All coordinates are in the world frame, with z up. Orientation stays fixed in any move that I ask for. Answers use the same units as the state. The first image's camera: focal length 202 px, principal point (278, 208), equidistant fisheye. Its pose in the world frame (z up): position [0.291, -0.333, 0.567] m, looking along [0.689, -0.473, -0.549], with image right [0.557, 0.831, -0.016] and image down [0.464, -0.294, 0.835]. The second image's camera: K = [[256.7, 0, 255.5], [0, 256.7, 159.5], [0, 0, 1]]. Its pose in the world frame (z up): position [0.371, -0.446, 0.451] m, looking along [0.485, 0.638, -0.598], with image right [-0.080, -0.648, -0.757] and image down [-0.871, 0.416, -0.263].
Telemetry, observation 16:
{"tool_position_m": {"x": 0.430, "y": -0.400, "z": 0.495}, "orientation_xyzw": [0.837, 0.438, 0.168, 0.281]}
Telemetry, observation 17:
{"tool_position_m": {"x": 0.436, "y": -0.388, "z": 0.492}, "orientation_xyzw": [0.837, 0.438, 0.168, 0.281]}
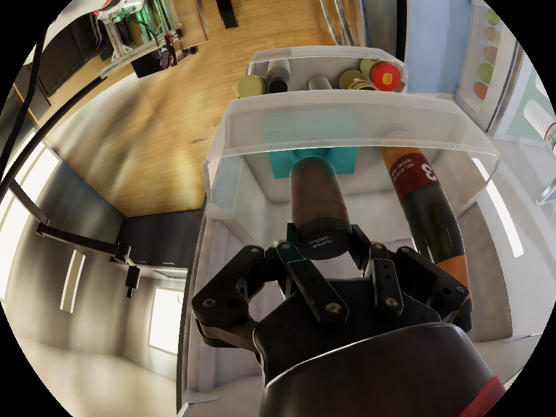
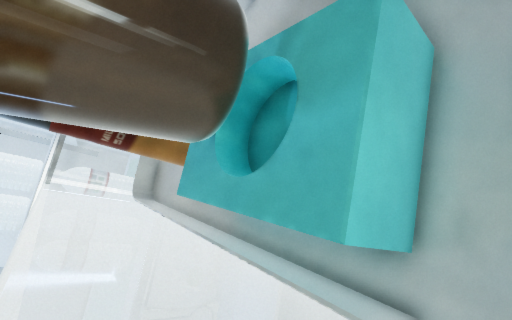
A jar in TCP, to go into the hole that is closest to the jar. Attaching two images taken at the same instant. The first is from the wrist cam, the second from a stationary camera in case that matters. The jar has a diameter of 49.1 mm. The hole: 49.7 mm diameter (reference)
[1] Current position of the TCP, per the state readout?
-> {"x": 0.436, "y": -0.388, "z": 0.492}
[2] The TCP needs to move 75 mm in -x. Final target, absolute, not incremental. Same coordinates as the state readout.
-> {"x": 0.361, "y": -0.388, "z": 0.492}
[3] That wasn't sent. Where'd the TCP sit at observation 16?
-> {"x": 0.430, "y": -0.400, "z": 0.495}
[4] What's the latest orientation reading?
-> [0.837, 0.438, 0.168, 0.281]
